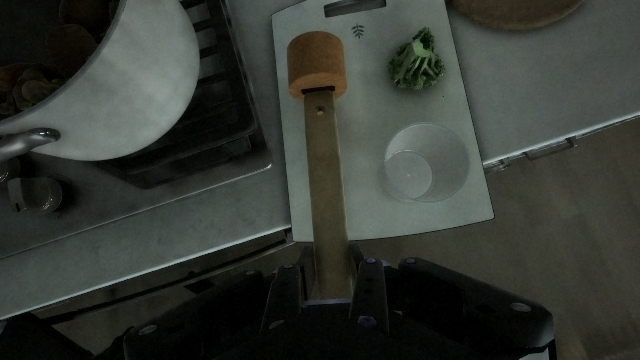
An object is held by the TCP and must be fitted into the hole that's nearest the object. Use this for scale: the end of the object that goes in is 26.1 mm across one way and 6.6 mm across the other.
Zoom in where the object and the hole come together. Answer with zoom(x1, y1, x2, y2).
zoom(260, 70, 400, 210)
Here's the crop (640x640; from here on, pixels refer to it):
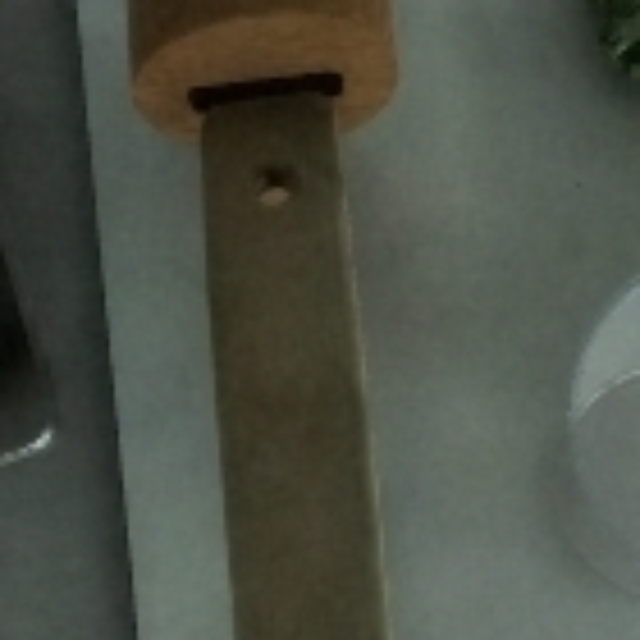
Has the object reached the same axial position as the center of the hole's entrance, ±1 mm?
Yes
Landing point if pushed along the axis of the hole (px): [266, 99]
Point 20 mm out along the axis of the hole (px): [273, 193]
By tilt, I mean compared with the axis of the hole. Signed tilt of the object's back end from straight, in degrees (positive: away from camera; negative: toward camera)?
-9°
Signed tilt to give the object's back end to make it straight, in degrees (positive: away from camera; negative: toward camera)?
+9°
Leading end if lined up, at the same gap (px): [266, 95]
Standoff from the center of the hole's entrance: 1 mm
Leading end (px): [266, 103]
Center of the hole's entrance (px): [265, 92]
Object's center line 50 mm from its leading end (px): [286, 344]
